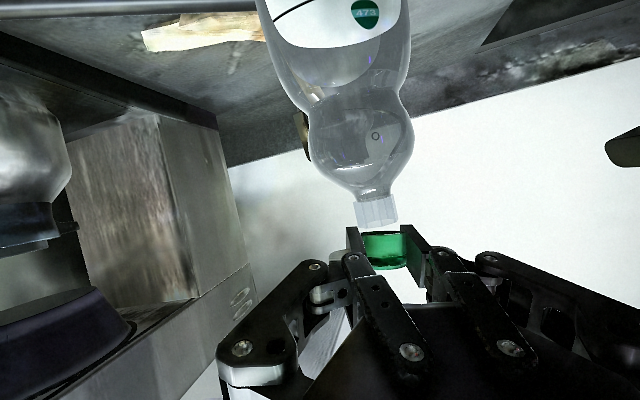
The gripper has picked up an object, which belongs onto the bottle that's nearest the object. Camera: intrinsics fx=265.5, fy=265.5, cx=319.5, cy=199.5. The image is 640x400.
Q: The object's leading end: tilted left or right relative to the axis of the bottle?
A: right
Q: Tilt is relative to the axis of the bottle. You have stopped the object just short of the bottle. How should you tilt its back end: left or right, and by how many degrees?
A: Right, 8°
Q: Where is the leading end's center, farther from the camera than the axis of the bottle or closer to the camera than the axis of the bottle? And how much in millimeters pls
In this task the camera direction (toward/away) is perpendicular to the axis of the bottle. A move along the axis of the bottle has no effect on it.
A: Unclear from this view: somewhere between 10.0 mm closer and 5.0 mm farther. I'd look again from closer, or from another side.
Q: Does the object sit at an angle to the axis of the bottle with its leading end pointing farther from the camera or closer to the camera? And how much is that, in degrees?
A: farther, 7 deg
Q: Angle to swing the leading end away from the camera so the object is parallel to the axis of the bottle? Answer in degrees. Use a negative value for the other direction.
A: -7
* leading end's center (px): (379, 232)
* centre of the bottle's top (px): (378, 223)
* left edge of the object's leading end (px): (354, 233)
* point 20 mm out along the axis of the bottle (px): (384, 254)
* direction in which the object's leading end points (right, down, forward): [-0.06, -1.00, 0.05]
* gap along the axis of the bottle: 5.5 mm
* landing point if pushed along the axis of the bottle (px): (377, 223)
